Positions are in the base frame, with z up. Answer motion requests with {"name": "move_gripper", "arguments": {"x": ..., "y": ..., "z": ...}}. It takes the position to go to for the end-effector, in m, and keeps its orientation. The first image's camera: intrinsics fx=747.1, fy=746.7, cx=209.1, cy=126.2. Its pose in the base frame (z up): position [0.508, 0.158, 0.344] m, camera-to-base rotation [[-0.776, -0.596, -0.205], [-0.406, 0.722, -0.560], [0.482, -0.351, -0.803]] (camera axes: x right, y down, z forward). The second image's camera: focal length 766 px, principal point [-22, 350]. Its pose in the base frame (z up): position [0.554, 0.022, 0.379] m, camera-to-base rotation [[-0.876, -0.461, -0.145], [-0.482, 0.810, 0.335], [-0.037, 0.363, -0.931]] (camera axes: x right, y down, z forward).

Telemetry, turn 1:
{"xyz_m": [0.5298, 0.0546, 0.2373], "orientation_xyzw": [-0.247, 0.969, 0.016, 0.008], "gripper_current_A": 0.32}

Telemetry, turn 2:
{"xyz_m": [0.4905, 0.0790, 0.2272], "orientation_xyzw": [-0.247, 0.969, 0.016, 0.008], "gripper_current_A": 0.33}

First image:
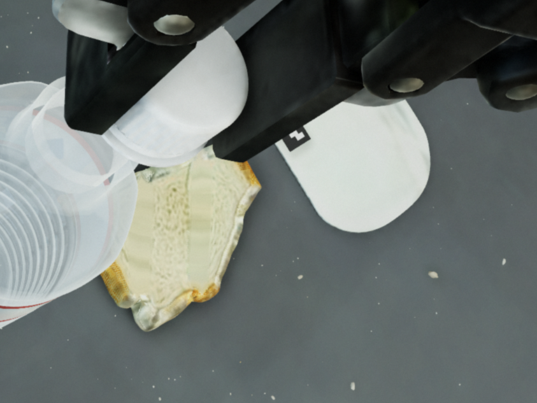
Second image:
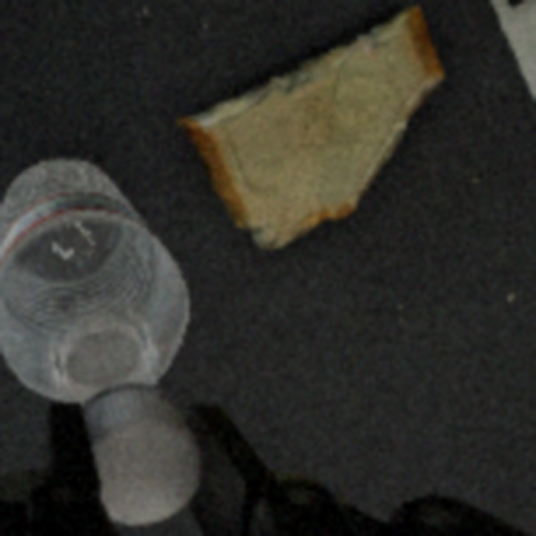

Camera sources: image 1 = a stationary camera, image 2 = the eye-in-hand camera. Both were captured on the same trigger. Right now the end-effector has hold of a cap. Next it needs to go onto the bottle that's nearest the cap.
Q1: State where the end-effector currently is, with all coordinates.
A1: [0.4905, 0.0790, 0.2272]

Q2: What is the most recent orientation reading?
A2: [-0.247, 0.969, 0.016, 0.008]
